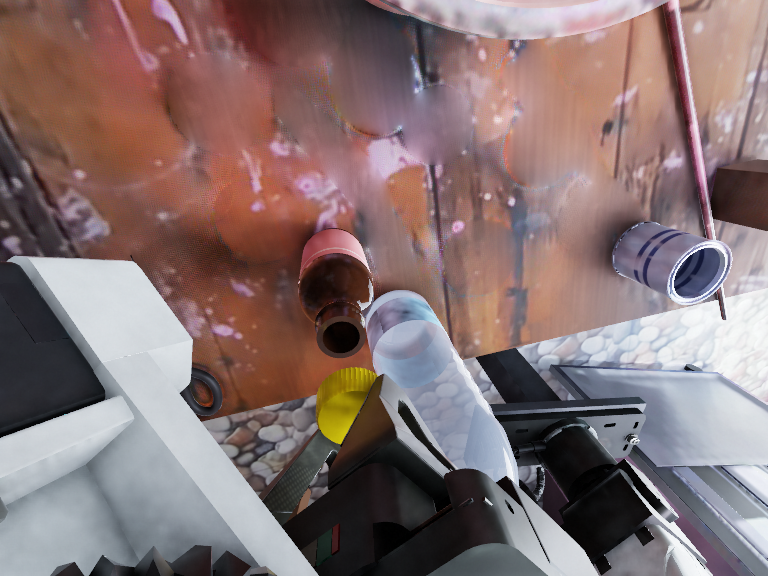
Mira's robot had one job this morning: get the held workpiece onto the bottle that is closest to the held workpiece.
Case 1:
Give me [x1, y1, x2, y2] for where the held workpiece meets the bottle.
[250, 290, 410, 450]
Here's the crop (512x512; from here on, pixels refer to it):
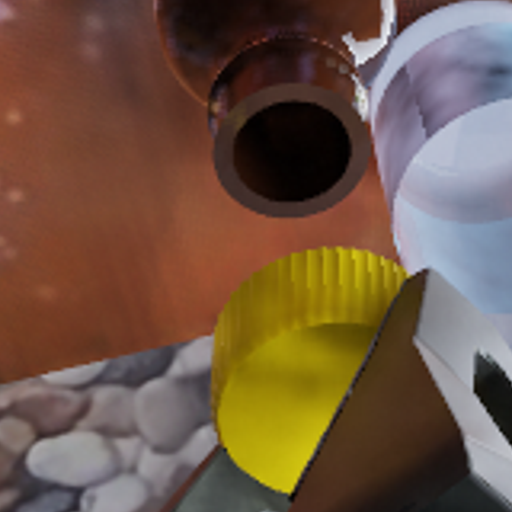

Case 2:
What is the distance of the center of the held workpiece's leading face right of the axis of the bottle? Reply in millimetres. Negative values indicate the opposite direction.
+2.2

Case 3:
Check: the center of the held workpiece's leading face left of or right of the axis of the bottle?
right

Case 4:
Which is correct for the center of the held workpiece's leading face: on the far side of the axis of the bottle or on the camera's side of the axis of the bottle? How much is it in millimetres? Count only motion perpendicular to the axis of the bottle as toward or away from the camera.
far side, 10.2 mm

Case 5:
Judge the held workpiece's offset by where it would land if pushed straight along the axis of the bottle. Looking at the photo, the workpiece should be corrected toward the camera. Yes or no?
Yes

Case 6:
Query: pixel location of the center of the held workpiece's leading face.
(327, 339)

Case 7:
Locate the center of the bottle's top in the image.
(292, 152)

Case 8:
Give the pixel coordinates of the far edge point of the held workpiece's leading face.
(336, 425)

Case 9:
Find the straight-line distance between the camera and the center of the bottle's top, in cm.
19.2 cm

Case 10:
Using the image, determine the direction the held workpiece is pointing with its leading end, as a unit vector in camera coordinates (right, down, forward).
[-0.13, -0.40, 0.91]

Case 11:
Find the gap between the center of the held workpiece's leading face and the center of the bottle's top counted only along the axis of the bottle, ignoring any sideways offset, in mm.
33.5 mm

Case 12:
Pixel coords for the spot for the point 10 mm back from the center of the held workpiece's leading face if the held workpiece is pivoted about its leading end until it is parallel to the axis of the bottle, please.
(333, 390)

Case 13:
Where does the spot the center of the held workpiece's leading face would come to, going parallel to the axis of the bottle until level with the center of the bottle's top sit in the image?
(311, 203)

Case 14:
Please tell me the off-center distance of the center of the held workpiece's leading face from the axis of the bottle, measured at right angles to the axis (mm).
10.4 mm
